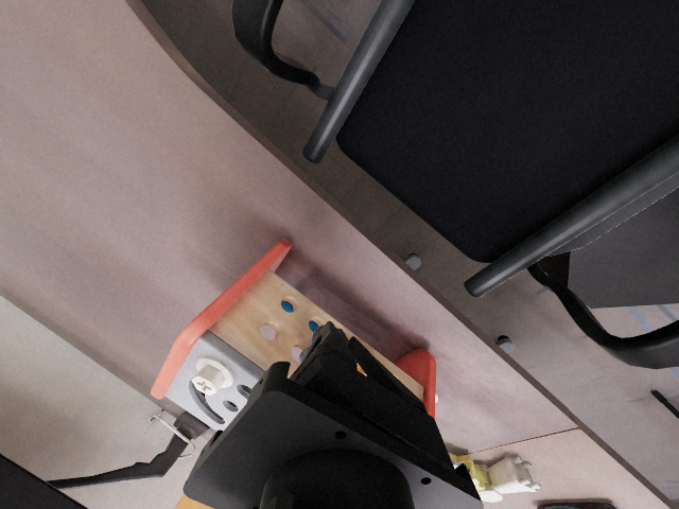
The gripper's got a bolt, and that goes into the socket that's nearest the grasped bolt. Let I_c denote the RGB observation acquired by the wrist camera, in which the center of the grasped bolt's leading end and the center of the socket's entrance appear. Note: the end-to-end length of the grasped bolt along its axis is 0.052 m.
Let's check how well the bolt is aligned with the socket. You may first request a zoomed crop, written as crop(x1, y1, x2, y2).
crop(240, 290, 350, 400)
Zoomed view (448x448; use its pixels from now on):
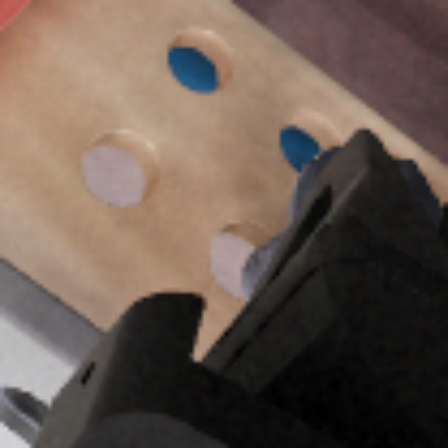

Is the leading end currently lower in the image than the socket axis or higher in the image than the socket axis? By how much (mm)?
lower, 4.1 mm

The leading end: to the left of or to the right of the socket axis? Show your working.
Leading end at [268, 281], socket at [246, 259]
Gap along the axis ≈ 0.6 mm
Pushed straight in, it lands at [267, 282]
Its miss has a component of 23.4 px to the right
Scale that way ≈ 4.17 px/mm
Offset = 23.4 / 4.17 = 5.6 mm
=> right
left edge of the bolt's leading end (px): [239, 275]
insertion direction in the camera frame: [-0.52, 0.58, 0.63]
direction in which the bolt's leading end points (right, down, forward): [-0.54, 0.55, 0.63]
